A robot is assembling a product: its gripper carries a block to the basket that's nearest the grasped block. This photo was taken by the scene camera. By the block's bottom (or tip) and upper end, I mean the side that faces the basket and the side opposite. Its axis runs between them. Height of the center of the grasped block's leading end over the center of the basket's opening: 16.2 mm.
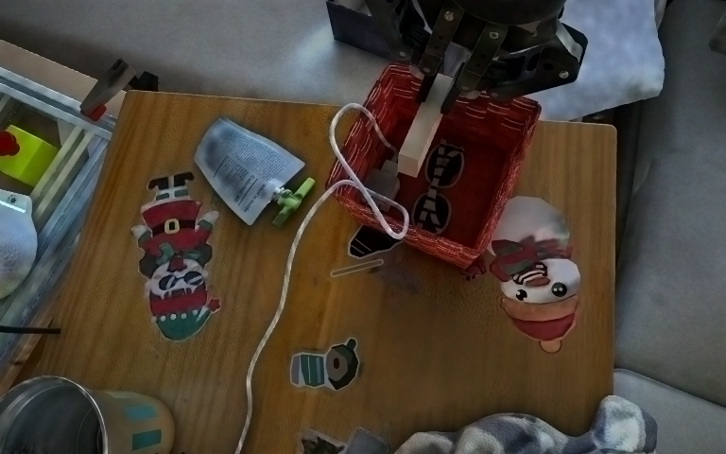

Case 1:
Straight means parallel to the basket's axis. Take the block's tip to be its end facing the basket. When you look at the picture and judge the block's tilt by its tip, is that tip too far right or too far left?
The tip is too far left.
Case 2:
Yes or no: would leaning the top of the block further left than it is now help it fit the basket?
yes
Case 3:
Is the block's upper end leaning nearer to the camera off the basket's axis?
no
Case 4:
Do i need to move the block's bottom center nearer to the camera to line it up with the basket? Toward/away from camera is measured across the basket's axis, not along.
yes
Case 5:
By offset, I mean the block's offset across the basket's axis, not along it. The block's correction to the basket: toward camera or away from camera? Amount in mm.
Toward camera, 6.9 mm.
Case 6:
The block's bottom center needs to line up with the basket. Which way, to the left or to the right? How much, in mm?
right, 5.9 mm
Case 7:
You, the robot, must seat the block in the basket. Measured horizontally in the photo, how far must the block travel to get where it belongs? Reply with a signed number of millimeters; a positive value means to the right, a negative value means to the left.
+5.9 mm
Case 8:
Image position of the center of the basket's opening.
(432, 151)
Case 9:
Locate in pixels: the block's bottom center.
(424, 134)
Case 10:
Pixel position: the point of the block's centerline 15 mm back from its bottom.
(426, 122)
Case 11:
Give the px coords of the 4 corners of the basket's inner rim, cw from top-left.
(390, 62), (539, 110), (481, 254), (325, 192)
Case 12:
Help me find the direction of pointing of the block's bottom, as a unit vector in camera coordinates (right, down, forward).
[0.04, 0.39, 0.92]
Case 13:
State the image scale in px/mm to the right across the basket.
1.3
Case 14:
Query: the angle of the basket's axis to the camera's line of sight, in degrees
25°
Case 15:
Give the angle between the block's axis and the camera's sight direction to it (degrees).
34°
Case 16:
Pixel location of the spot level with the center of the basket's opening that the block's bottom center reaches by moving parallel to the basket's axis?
(424, 143)
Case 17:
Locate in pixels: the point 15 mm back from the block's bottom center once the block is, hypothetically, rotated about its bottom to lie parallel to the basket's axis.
(424, 124)
